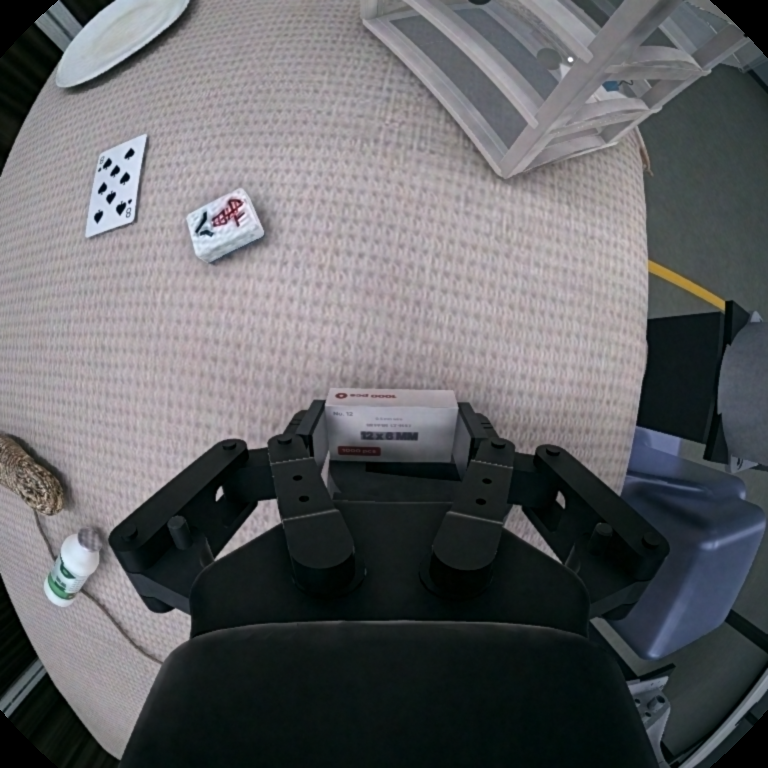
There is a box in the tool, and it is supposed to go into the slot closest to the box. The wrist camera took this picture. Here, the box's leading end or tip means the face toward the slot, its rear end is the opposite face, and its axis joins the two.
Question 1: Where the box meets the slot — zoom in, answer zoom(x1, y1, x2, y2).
zoom(220, 290, 540, 610)
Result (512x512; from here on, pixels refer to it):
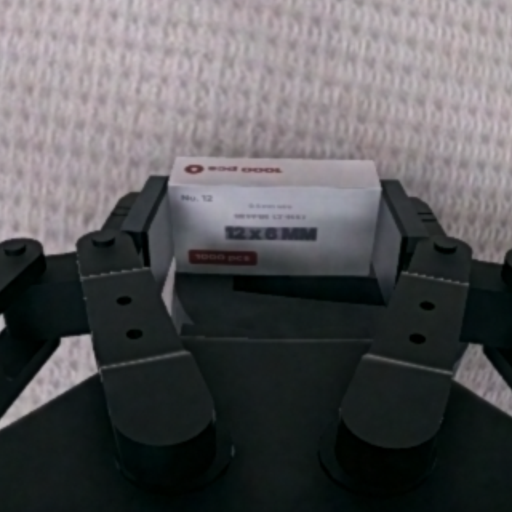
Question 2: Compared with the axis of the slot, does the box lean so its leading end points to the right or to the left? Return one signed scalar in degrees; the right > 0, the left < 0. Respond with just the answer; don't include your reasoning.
6
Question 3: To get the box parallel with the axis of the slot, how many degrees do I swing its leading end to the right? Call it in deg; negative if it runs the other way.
-6
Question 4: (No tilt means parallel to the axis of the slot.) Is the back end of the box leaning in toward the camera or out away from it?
toward
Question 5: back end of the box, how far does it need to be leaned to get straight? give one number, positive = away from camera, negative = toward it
+12°
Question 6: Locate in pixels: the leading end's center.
x=272, y=259
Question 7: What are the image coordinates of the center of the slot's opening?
x=327, y=286
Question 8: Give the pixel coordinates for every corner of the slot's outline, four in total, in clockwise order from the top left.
x=234, y=262, x=408, y=281, x=422, y=309, x=232, y=290
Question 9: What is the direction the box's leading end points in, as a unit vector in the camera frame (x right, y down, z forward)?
[-0.01, 0.88, 0.47]
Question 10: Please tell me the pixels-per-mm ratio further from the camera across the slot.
1.7
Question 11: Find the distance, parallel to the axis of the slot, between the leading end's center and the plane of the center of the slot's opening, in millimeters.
5.7 mm
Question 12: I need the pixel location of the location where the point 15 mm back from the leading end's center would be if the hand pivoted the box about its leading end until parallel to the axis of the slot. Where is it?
x=281, y=213
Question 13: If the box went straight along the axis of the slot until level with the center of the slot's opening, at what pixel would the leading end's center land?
x=269, y=275
